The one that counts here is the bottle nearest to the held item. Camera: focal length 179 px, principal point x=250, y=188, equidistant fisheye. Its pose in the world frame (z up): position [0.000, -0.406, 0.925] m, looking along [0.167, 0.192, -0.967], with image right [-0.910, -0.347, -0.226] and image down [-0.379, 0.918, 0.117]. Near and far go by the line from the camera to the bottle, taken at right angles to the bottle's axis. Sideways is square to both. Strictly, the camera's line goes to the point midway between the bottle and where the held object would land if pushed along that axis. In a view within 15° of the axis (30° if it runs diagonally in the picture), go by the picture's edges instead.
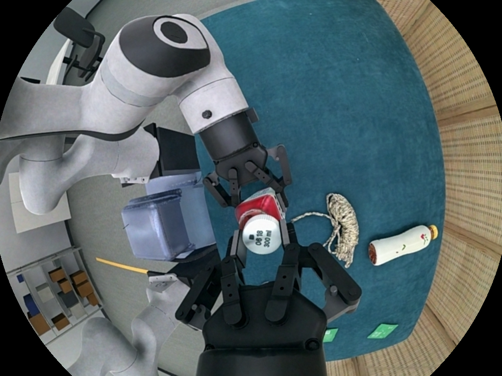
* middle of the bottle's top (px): x=255, y=225
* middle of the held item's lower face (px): x=263, y=230
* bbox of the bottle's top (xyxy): [238, 208, 272, 240]
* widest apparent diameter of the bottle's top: 34 px
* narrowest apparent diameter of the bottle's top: 31 px
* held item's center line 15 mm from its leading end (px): x=262, y=237
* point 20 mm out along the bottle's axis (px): x=251, y=230
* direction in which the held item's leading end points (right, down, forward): [0.14, -0.21, 0.97]
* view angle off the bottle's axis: 22.0°
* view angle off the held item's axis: 26.0°
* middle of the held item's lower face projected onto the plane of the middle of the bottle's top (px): x=267, y=222
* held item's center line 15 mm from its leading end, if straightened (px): x=260, y=235
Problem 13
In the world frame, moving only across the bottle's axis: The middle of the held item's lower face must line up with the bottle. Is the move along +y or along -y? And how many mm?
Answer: +y, 9.4 mm
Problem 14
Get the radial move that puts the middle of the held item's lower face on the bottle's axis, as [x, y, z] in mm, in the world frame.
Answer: [12.4, 9.4, 0.0]
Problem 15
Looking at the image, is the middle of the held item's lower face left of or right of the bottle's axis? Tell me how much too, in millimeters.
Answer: right, 11.4 mm
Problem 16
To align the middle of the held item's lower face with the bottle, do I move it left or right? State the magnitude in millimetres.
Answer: left, 11.4 mm
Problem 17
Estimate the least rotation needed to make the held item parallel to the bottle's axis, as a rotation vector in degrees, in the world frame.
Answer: [3, 7, 0]
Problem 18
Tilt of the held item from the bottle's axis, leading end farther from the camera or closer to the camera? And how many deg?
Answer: closer, 2.3°
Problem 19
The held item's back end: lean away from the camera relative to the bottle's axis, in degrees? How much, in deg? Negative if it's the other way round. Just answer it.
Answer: 2.3
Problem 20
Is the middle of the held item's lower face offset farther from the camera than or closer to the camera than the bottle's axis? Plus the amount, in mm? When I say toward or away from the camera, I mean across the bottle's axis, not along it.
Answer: closer, 10.6 mm
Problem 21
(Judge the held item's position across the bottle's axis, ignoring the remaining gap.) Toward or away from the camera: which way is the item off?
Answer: Toward the camera
